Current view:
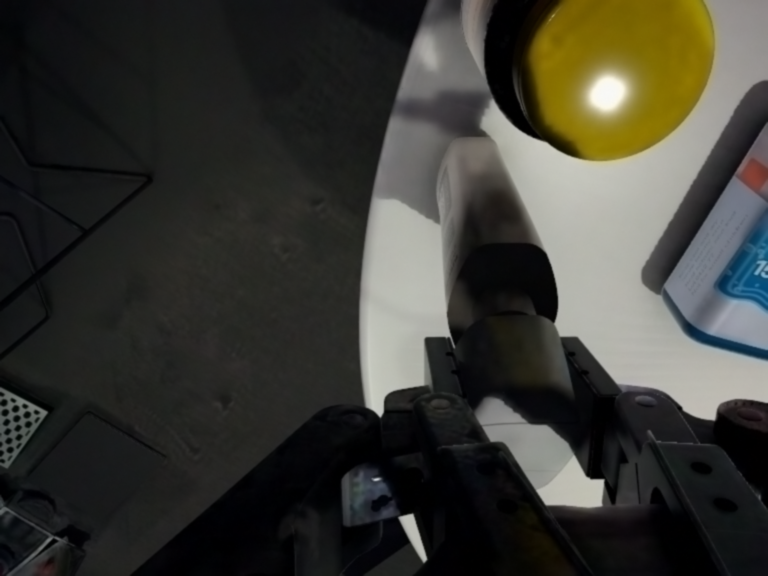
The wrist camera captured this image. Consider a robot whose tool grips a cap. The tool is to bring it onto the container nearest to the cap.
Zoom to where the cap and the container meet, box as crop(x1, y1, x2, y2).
crop(360, 250, 600, 490)
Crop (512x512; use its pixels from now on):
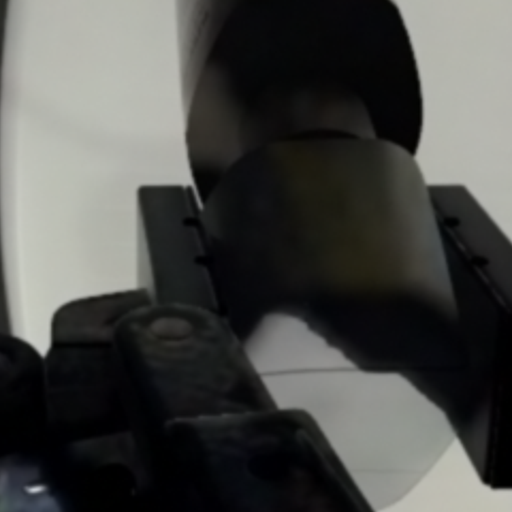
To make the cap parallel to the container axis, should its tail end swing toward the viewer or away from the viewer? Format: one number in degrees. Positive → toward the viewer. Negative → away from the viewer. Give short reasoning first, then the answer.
If it were straight, the cap would be seen about 41° from end-on
It's seen about 52° from end-on
Its tail end leans 52 - 41 = 11° away from the viewer, so its leading end points toward the viewer
Final answer: 11
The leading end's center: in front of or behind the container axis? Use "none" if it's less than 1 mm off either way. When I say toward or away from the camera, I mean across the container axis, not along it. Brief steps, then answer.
Leading end at [306, 263], container at [319, 187]
Gap along the axis ≈ 6.4 mm
Pushed straight on, it lands at [300, 231]
Its miss has a component of 40.0 px away from the viewer
Scale that way ≈ 6.06 px/mm
Offset = 40.0 / 6.06 = 6.6 mm
Final answer: behind
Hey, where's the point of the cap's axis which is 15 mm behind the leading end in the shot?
[327, 363]
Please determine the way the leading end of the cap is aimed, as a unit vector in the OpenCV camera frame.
[-0.01, -0.68, 0.73]
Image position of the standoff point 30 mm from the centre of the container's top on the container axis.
[360, 353]
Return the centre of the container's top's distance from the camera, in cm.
16.5 cm
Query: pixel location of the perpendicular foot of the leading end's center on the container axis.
[327, 218]
